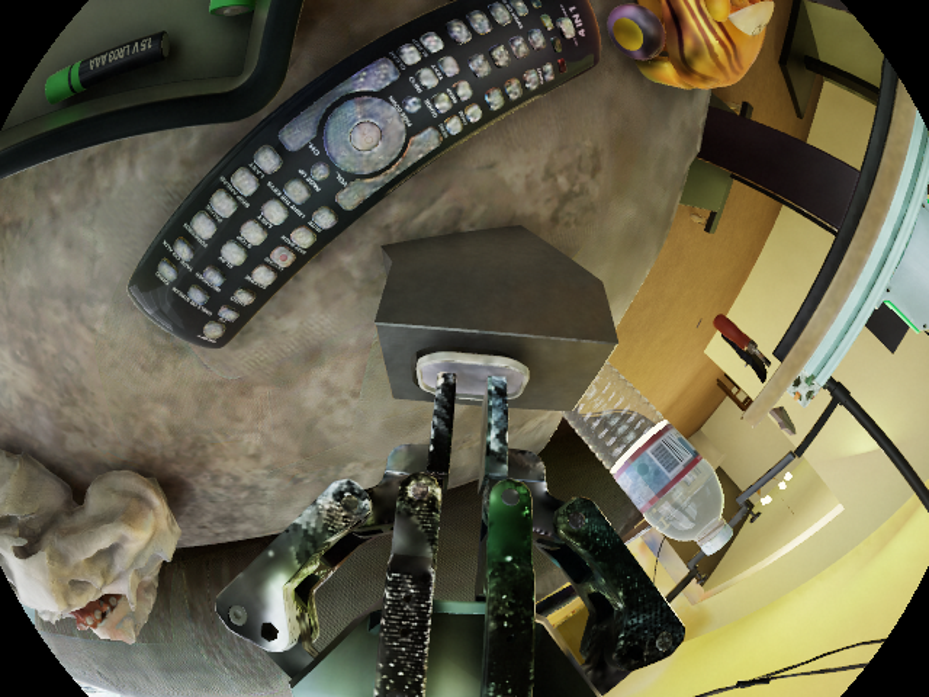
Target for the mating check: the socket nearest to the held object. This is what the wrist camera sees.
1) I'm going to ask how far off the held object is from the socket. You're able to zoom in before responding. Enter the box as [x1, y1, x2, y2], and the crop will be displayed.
[370, 260, 600, 490]
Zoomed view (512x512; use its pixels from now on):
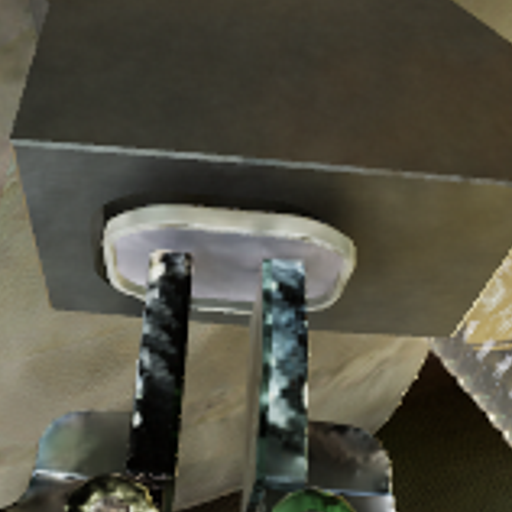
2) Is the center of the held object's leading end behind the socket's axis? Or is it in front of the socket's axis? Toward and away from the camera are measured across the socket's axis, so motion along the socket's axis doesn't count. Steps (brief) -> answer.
Leading end at x=227, y=256, socket at x=210, y=257
Gap along the axis ≈ 3.2 mm
Pushed straight in, it lands at x=228, y=240
Its miss has a component of 18.2 px toward the viewer
Scale that way ≈ 3.09 px/mm
Offset = 18.2 / 3.09 = 5.9 mm
Answer: In front
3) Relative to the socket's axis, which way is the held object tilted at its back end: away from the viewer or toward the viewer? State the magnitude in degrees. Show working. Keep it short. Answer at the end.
Leading end at x=227, y=256
10 mm back along its center line: x=223, y=312
If it were straight, that would be at x=224, y=309
The difference has a component of 3.8 px away from the viewer
At about 2.88 px/mm, that's 3.8 / 2.88 = 1.3 mm
Its back end leans asin(1.3 / 10) = 7° that way, so its leading end points toward the viewer
Answer: Away, 7°
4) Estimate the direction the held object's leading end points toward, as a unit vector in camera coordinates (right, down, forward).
[0.08, -0.88, 0.47]
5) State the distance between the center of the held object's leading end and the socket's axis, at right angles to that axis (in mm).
6.5 mm
